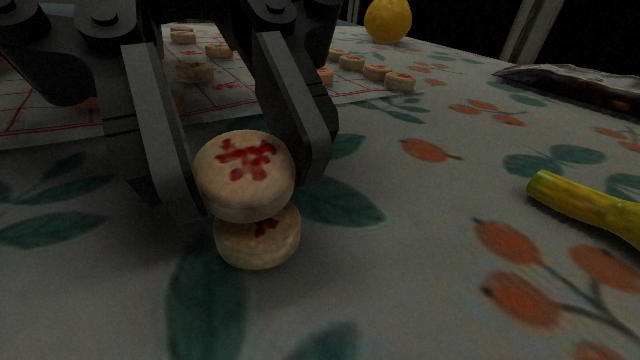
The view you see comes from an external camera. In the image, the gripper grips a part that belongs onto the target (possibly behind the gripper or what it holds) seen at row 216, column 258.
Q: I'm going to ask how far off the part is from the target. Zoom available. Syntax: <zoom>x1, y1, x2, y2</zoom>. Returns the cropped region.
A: <zoom>180, 110, 360, 290</zoom>
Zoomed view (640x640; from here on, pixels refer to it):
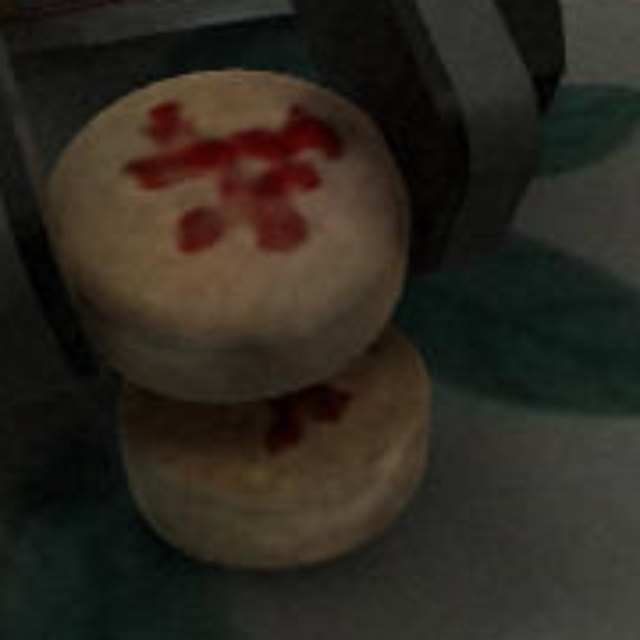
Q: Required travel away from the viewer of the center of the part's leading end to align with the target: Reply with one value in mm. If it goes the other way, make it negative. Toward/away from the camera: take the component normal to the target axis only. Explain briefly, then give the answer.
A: Bottom at (241, 266), target at (278, 376)
Gap along the axis ≈ 10.0 mm
Pushed straight on, it lands at (249, 366)
Its miss has a component of 13.4 px away from the viewer
Scale that way ≈ 8.22 px/mm
Offset = 13.4 / 8.22 = 1.6 mm
Answer: -1.6
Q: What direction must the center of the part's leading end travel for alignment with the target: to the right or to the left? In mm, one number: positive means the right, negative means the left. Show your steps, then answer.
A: Bottom at (241, 266), target at (278, 376)
Gap along the axis ≈ 10.0 mm
Pushed straight on, it lands at (249, 366)
Its miss has a component of 28.0 px to the left
Scale that way ≈ 12.66 px/mm
Offset = 28.0 / 12.66 = 2.2 mm
Answer: 2.2
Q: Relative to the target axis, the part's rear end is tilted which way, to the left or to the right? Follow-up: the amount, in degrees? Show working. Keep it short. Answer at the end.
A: Bottom at (241, 266)
10 mm back along its center line: (230, 179)
If it were straight, that would be at (233, 151)
The difference has a component of 4.1 px to the left
At about 14.93 px/mm, that's 4.1 / 14.93 = 0.3 mm
Its rear end leans asin(0.3 / 10) = 2° that way, so its bottom points to the right
Answer: Left, 2 degrees
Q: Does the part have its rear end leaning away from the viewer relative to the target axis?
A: No
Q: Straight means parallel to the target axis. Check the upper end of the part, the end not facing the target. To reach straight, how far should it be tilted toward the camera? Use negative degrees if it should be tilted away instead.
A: -17°
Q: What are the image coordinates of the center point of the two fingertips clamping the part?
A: (234, 189)
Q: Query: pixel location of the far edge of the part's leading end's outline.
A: (234, 148)
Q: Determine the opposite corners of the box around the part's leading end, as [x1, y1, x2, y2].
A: [68, 148, 404, 411]
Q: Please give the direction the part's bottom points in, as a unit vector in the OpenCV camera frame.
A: [-0.12, 0.61, 0.78]
